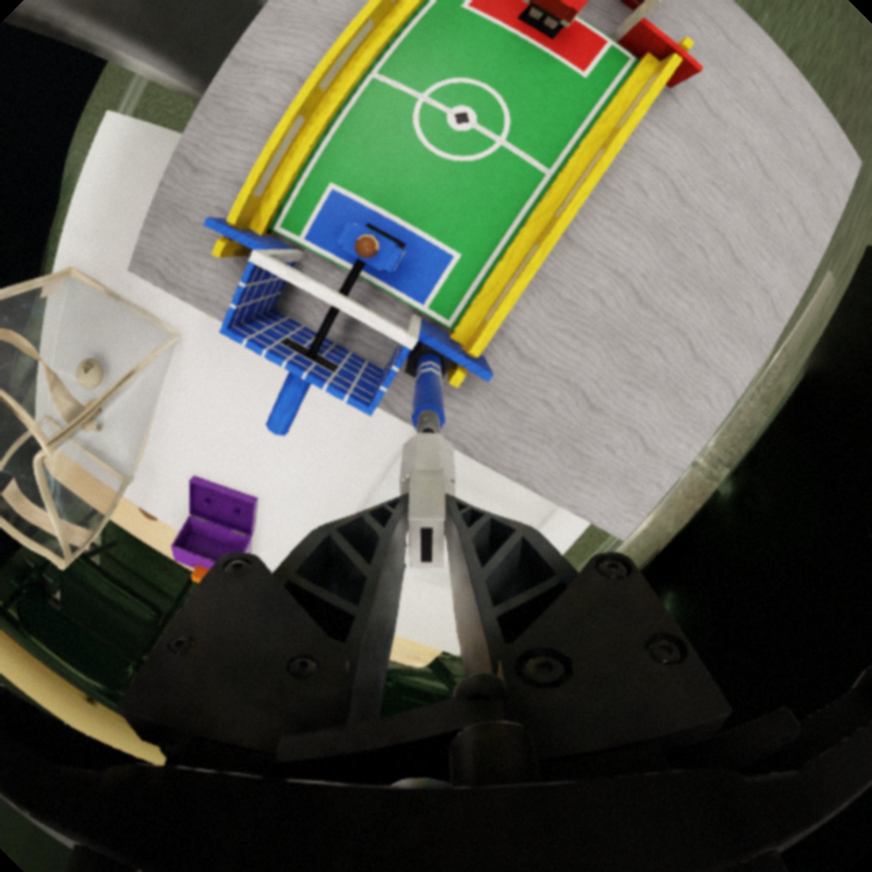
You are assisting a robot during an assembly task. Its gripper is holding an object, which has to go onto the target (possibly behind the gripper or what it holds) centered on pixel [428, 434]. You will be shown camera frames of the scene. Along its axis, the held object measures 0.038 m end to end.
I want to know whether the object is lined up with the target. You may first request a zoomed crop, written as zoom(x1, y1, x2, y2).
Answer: zoom(370, 380, 510, 520)
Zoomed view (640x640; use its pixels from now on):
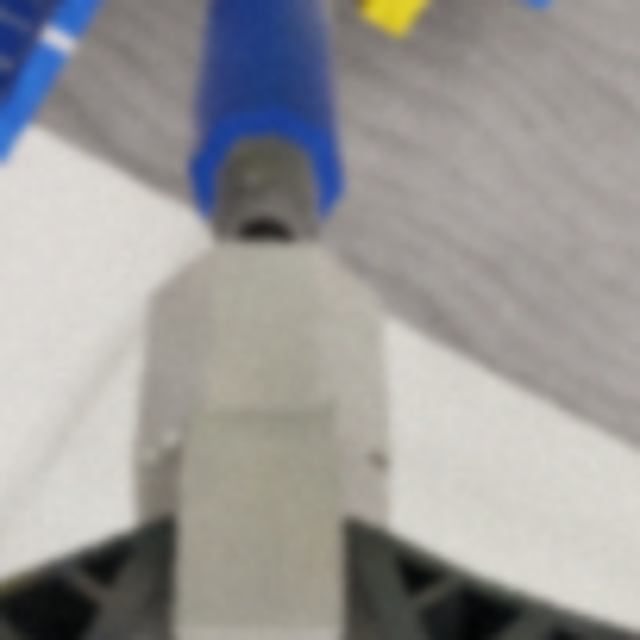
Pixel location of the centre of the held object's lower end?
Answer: (265, 331)
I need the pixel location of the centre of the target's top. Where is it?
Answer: (264, 246)
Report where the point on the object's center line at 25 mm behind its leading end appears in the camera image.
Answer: (260, 588)
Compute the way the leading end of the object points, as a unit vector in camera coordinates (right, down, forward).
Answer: [0.00, -0.59, 0.81]
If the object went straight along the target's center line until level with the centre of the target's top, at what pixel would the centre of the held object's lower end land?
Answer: (266, 254)
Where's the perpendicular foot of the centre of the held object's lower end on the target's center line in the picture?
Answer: (263, 323)
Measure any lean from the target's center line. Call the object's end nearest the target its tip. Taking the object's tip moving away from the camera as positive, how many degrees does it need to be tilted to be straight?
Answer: 11°
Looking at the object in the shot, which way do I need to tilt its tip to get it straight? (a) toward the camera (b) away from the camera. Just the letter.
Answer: b
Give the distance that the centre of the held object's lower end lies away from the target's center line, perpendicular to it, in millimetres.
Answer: 0.7 mm
